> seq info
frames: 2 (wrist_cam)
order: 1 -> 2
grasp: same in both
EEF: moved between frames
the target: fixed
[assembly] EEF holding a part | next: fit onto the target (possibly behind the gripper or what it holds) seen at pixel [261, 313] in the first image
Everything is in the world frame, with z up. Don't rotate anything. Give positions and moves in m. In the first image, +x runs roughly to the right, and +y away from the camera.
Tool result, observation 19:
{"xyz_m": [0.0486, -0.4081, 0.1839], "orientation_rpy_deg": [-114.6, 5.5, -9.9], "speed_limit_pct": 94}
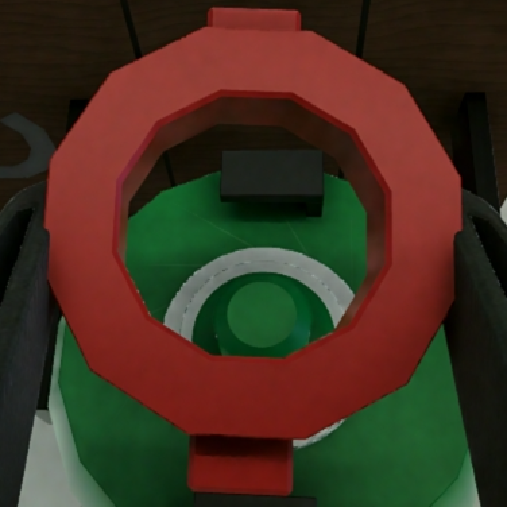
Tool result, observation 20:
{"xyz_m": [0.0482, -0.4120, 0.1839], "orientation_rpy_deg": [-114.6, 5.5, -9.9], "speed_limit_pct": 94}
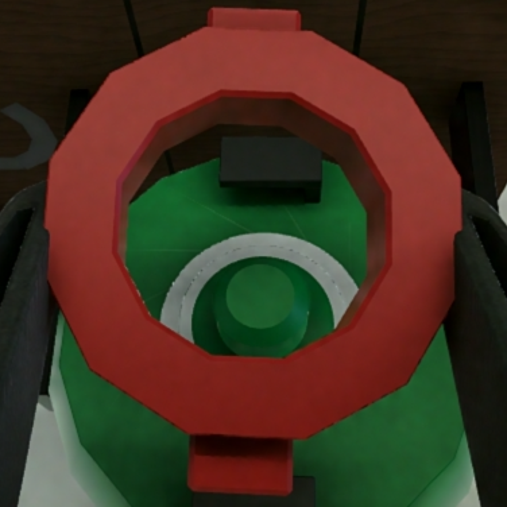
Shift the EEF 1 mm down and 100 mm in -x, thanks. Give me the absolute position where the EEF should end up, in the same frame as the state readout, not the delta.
[-0.0518, -0.4120, 0.1829]
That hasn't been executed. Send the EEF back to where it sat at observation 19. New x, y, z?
[0.0486, -0.4081, 0.1839]
